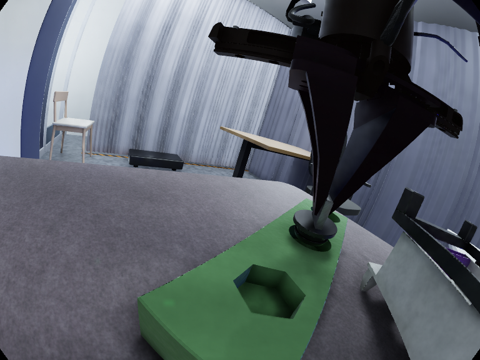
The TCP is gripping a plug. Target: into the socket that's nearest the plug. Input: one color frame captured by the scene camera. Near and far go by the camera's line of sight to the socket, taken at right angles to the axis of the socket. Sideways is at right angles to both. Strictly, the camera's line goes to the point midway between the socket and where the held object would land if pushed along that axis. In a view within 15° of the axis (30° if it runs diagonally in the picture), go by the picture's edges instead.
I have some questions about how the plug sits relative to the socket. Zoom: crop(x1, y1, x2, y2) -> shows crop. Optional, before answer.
crop(260, 170, 360, 270)
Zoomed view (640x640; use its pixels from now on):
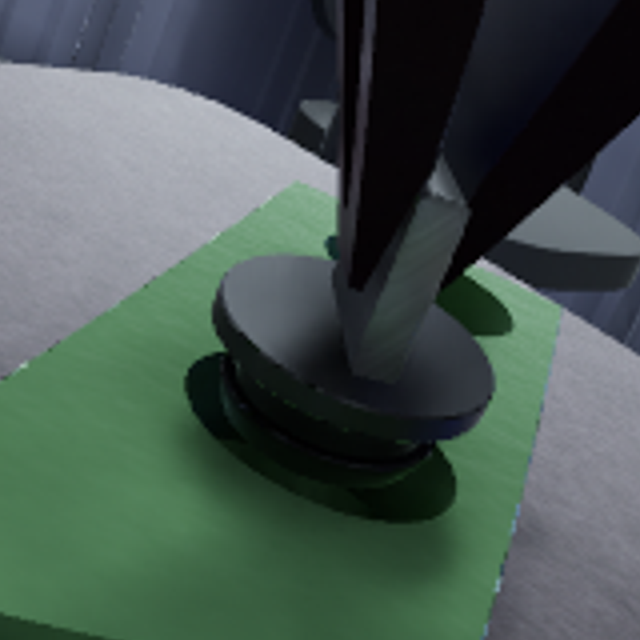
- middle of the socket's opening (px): (323, 430)
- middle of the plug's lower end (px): (317, 426)
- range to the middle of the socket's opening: 14.0 cm
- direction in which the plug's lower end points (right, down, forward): [-0.21, 0.91, 0.35]
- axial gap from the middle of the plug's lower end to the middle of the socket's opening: 1.2 mm
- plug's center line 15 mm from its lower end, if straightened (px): (378, 300)
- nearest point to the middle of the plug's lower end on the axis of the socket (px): (328, 421)
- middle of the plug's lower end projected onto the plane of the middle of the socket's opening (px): (312, 435)
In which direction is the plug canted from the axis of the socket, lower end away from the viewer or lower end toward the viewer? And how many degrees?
away, 5°
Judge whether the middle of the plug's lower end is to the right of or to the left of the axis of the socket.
left
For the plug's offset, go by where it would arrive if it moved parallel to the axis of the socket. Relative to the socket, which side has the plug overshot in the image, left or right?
Left
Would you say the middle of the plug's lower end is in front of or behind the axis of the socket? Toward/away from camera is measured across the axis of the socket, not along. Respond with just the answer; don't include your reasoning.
in front
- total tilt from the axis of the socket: 6°
